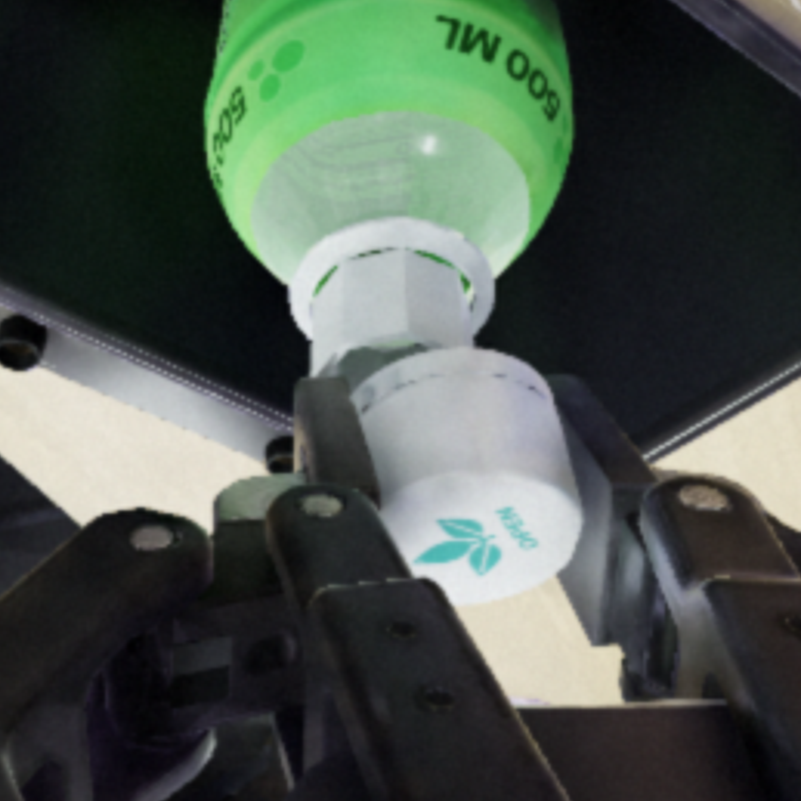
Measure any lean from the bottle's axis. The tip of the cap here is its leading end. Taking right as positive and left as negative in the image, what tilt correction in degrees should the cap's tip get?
5.3°
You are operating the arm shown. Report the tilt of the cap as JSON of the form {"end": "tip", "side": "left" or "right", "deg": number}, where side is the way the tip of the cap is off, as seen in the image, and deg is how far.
{"end": "tip", "side": "left", "deg": 5.3}
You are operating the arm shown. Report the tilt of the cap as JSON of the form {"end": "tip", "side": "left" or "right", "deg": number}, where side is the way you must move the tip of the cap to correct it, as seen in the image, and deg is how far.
{"end": "tip", "side": "right", "deg": 5.3}
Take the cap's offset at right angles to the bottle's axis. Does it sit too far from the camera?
No.
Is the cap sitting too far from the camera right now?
No
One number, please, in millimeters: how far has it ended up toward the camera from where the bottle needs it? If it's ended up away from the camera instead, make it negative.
+3 mm
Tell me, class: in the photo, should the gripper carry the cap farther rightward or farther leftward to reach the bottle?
It should carry it farther leftward.
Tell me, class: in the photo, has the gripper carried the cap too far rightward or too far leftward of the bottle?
It has carried it too far rightward.
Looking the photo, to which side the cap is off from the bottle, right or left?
Right
